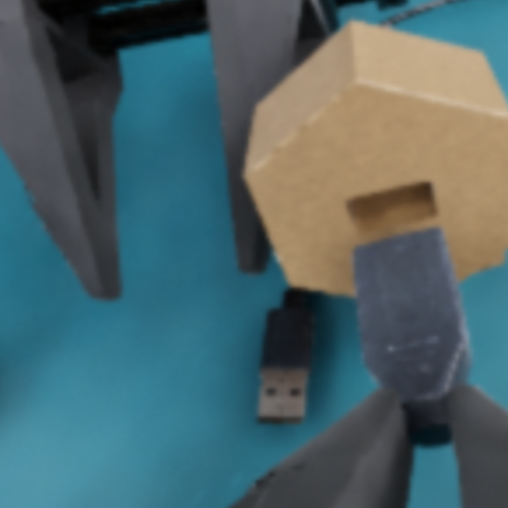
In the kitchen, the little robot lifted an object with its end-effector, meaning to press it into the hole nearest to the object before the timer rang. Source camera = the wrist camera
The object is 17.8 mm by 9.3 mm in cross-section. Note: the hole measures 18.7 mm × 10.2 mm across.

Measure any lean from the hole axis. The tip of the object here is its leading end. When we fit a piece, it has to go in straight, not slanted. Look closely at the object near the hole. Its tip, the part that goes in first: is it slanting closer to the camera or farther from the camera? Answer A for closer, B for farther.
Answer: A
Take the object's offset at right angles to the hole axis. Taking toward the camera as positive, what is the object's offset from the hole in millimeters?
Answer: 3 mm
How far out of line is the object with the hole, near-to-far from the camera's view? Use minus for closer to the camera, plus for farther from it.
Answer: -3 mm
